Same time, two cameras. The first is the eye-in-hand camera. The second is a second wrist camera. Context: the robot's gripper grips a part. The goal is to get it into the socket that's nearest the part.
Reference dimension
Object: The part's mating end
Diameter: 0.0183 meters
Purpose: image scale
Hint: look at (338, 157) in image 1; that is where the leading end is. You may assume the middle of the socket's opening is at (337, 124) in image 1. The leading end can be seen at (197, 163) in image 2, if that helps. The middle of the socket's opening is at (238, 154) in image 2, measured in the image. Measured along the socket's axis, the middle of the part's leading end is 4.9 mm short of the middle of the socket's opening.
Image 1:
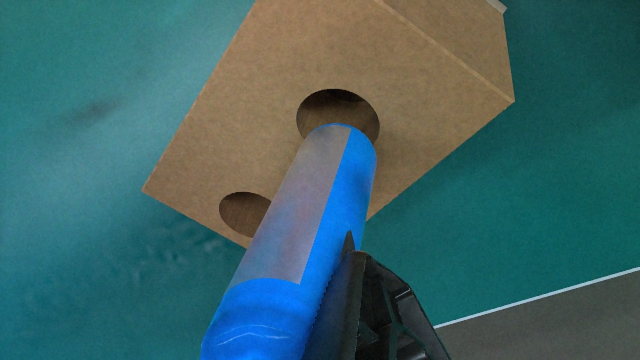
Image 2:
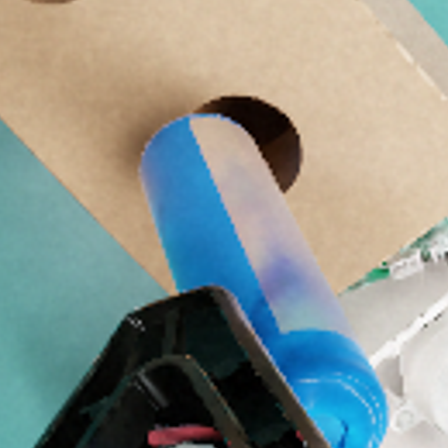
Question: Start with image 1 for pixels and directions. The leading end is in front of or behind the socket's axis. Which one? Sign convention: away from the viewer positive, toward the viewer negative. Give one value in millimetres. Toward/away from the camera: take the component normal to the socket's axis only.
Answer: 5.6
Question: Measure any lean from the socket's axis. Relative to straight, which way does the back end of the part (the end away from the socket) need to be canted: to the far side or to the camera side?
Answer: Far side
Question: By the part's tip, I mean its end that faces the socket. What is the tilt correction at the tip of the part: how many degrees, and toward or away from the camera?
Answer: 15° toward the camera
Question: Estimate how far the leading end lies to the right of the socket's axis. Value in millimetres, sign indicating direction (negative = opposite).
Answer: 2.2
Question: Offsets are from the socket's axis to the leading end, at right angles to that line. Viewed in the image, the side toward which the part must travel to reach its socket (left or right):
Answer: Left
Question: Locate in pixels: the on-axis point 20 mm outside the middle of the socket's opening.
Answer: (322, 182)
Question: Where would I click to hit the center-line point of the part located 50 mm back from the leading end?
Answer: (290, 297)
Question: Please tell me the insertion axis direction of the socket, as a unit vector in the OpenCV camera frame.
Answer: [0.18, -0.68, 0.71]
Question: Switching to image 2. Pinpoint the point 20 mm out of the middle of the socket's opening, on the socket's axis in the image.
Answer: (234, 212)
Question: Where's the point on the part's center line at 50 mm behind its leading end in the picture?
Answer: (280, 357)
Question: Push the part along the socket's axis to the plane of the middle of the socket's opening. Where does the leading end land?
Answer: (199, 150)
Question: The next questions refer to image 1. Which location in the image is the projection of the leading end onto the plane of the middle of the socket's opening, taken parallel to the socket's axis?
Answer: (341, 144)
